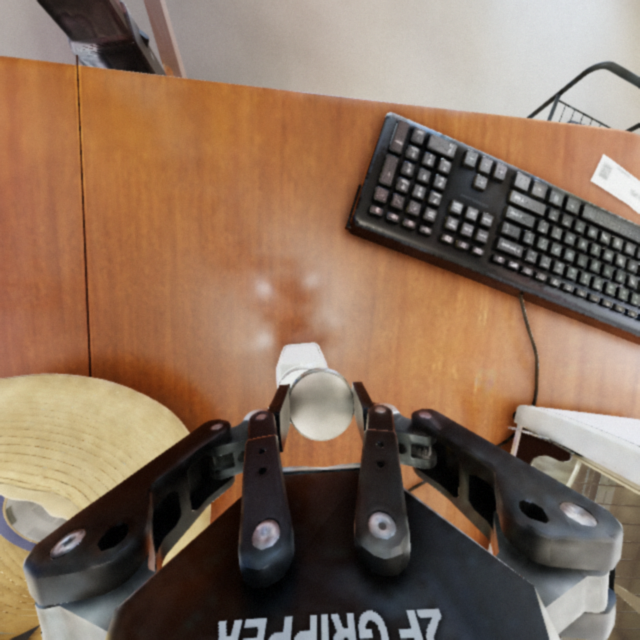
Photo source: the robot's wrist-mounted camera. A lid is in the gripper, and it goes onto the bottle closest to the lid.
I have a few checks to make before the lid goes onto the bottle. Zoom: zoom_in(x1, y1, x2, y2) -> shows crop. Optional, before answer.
zoom_in(270, 310, 430, 470)
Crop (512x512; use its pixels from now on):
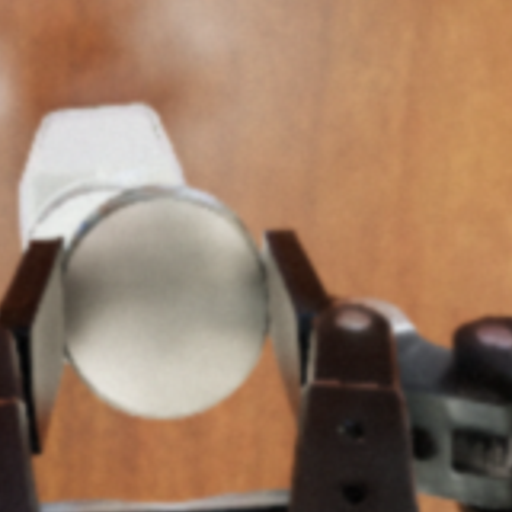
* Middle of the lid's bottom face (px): [162, 290]
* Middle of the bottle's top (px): [108, 285]
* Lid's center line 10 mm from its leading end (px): [162, 302]
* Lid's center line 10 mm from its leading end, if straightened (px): [167, 312]
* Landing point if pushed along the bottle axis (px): [159, 277]

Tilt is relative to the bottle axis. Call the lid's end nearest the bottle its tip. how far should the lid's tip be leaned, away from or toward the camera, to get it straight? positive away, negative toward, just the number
-12.6°

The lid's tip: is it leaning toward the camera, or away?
away
